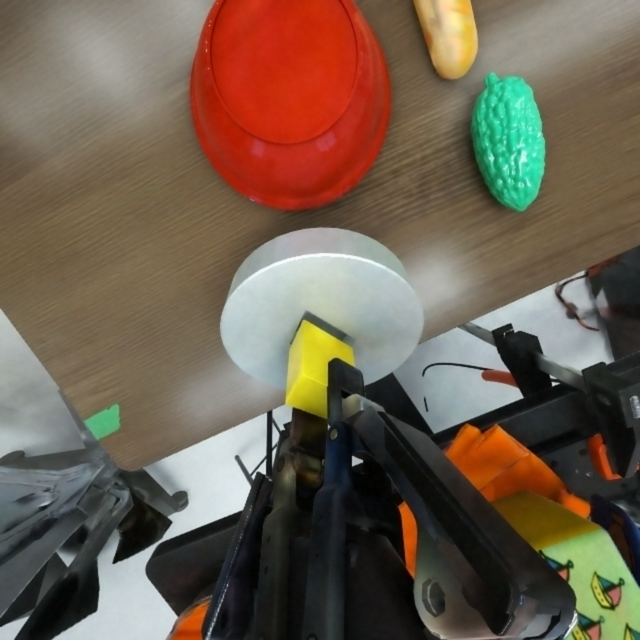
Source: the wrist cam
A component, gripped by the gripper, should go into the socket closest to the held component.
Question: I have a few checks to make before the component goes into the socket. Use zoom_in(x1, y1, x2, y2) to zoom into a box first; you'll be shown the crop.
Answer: zoom_in(230, 280, 370, 420)
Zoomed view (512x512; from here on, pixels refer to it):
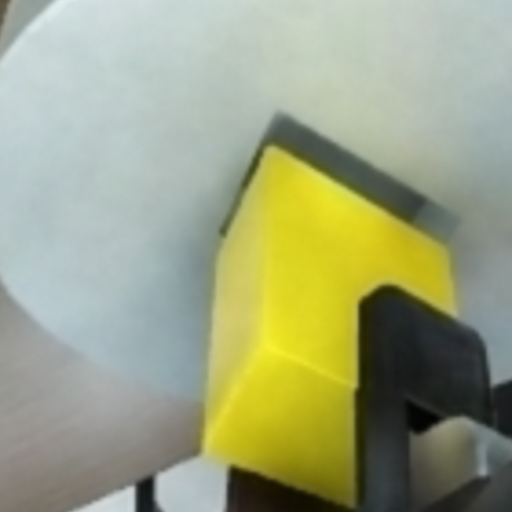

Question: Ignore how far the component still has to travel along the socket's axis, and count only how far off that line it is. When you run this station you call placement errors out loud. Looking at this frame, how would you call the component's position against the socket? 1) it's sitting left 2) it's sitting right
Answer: 1

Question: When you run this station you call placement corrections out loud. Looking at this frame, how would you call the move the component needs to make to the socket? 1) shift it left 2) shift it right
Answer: 2

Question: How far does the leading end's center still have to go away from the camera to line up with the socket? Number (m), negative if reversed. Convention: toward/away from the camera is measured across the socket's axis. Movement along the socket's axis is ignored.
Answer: -0.0038

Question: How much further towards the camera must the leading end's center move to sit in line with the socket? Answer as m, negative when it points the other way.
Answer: +0.0038

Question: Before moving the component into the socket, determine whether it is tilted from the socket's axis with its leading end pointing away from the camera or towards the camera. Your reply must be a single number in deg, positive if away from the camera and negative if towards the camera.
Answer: +1
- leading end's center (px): (332, 251)
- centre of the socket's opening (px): (340, 226)
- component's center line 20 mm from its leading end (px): (335, 346)
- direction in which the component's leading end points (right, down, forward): [-0.02, -0.68, 0.73]
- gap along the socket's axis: 0.0022 m
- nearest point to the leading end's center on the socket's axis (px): (340, 236)
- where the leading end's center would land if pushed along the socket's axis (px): (331, 241)
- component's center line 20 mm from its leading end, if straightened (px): (337, 347)
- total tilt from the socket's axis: 2°
